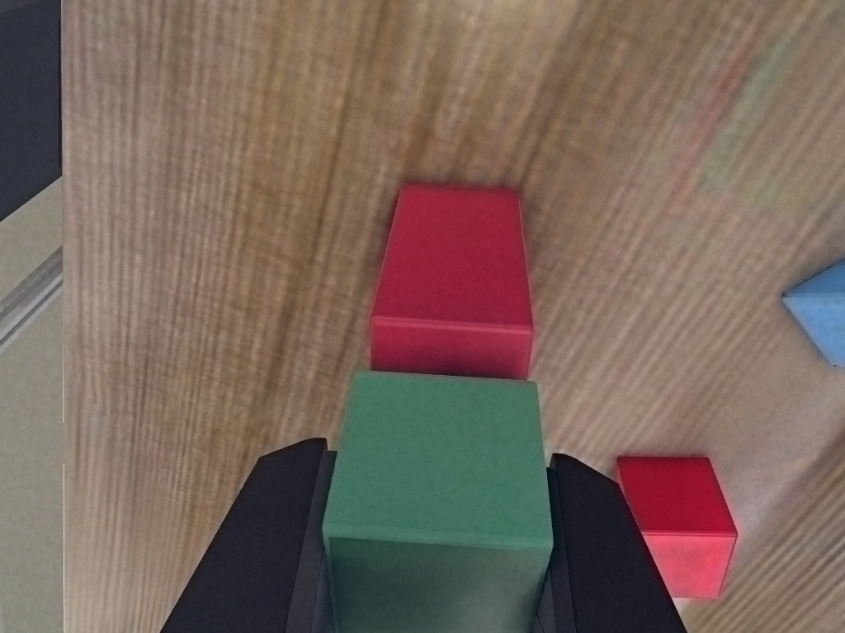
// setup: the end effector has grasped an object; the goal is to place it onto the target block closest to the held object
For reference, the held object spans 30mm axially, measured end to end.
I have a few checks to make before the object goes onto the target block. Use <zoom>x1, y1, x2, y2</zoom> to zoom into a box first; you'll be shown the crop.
<zoom>230, 143, 720, 633</zoom>
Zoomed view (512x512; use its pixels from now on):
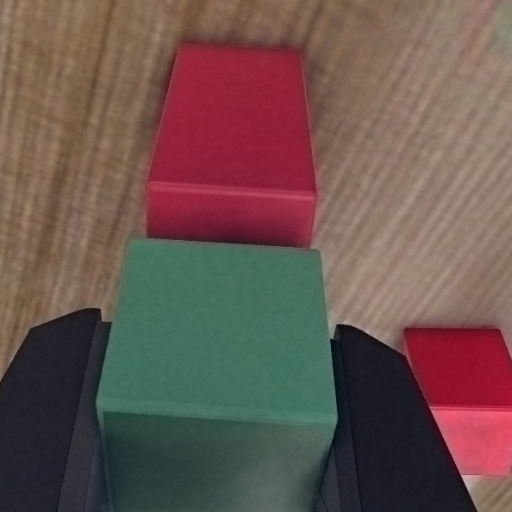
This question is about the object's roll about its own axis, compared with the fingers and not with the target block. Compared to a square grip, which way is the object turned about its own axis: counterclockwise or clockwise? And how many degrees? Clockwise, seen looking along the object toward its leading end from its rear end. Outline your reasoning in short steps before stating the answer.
Across its leading end, its midline runs from (132, 298) to (310, 310)
Square in the fingers, that would run from (132, 298) to (309, 310)
So it's rolled about 1° counterclockwise
Final answer: 1° counterclockwise
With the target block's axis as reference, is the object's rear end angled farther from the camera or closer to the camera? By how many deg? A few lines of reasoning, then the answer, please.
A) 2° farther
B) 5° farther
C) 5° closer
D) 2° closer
If it were straight, the object would be seen about 44° from end-on
It's seen about 49° from end-on
Its rear end leans 49 - 44 = 5° farther from the camera, so its leading end points closer to the camera
Final answer: B
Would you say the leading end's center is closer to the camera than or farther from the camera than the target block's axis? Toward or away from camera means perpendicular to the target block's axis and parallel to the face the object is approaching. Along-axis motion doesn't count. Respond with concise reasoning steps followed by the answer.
Leading end at (220, 304), target block at (227, 256)
Gap along the axis ≈ 11.1 mm
Pushed straight on, it lands at (223, 260)
Its miss has a component of 3.8 px farther from the camera
Scale that way ≈ 4.33 px/mm
Offset = 3.8 / 4.33 = 0.9 mm
Final answer: Farther
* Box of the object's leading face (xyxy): [129, 233, 322, 365]
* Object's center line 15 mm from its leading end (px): (216, 381)
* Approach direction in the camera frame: [0.07, -0.56, 0.83]
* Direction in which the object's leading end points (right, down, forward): [0.06, -0.62, 0.78]
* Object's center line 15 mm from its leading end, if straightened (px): (216, 375)
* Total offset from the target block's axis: 1.1 mm
